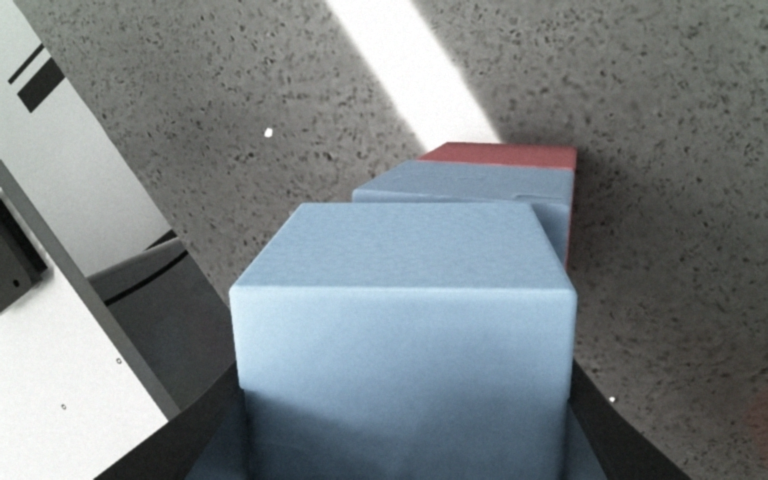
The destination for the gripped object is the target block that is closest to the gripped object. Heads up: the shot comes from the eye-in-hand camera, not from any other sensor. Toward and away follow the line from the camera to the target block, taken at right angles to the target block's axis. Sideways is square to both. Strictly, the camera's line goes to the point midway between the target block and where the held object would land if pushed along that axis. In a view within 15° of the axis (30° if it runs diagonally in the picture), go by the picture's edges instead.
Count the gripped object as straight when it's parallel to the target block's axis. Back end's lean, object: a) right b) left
a
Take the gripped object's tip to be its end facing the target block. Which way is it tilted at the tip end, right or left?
left
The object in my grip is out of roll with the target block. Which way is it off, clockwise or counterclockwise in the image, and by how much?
Counterclockwise, by 1.8°.
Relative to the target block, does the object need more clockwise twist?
Yes.
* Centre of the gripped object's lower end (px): (414, 309)
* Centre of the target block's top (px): (451, 298)
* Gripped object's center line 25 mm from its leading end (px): (409, 357)
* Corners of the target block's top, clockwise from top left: (350, 188), (572, 205), (551, 409), (351, 375)
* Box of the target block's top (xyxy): [350, 188, 572, 409]
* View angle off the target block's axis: 23.7°
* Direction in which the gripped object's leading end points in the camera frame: [0.09, -0.31, 0.95]
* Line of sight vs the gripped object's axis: 24.7°
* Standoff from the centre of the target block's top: 10.5 mm
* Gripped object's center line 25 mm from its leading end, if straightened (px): (385, 351)
